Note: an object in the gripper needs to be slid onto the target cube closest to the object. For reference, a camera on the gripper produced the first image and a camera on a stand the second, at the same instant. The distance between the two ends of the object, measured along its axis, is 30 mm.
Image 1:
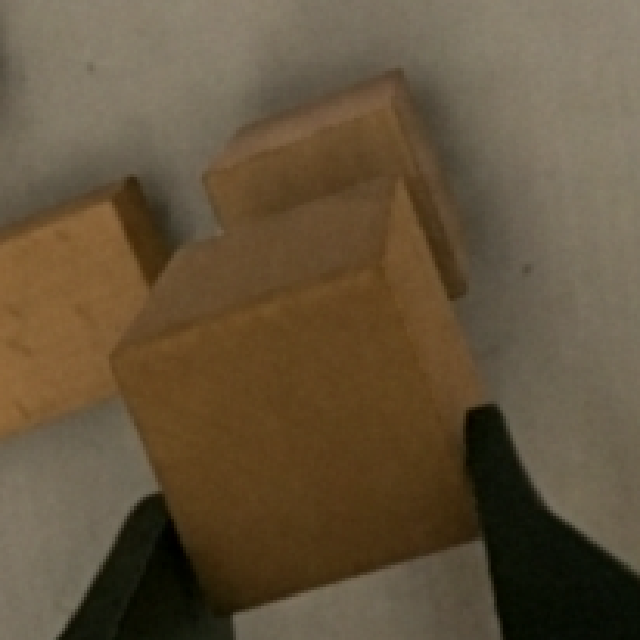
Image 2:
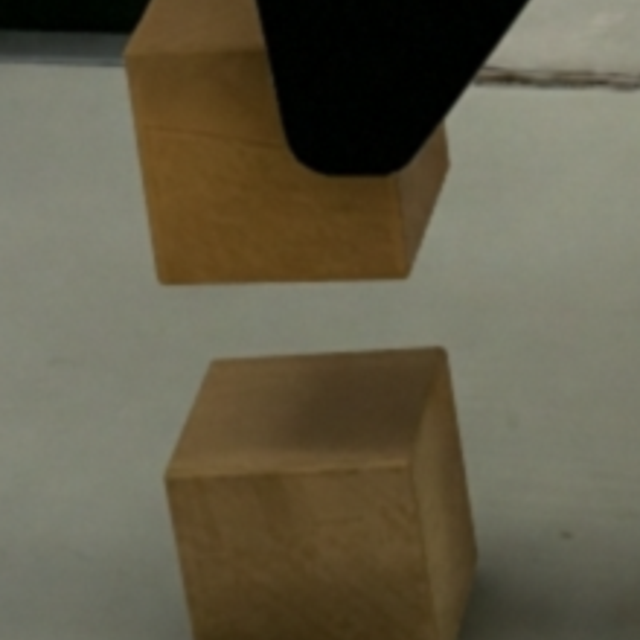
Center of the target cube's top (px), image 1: (333, 236)
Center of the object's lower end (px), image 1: (329, 319)
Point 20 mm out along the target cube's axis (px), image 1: (317, 286)
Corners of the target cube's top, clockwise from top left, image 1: (196, 176), (392, 101), (471, 297), (275, 367)
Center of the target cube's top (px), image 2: (306, 407)
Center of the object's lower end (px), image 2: (307, 227)
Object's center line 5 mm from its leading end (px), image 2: (301, 189)
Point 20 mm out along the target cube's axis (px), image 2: (281, 256)
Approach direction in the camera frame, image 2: [0.12, 0.91, 0.40]
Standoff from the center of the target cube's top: 23 mm
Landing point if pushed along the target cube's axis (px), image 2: (335, 403)
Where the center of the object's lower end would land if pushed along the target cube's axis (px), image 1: (346, 256)

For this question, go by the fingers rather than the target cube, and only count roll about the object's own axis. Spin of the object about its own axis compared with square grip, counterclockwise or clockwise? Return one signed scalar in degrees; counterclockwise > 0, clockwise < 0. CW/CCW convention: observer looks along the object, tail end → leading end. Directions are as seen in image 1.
3

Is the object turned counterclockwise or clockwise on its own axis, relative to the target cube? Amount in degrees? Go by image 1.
Clockwise, 1°

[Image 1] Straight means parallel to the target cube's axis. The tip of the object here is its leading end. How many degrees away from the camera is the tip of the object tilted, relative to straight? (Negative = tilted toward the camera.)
-2°

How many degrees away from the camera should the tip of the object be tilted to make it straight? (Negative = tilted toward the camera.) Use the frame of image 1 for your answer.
2°

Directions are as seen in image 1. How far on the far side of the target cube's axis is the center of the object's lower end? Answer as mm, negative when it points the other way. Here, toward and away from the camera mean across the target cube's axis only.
2

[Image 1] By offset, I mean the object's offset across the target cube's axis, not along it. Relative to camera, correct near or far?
Near

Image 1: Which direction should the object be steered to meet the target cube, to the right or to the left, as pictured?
It should be steered to the left.

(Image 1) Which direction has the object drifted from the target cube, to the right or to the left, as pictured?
It has drifted to the right.
